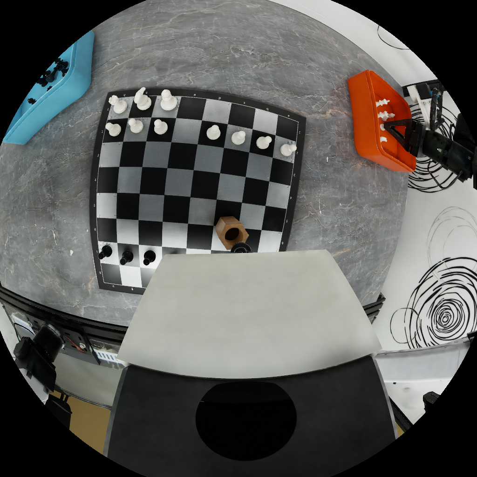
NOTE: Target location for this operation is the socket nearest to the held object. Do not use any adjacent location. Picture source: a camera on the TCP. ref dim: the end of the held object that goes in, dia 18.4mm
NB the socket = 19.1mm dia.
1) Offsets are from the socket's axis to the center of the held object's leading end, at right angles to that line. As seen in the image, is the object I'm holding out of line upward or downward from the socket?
downward
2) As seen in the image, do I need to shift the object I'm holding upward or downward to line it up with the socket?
upward
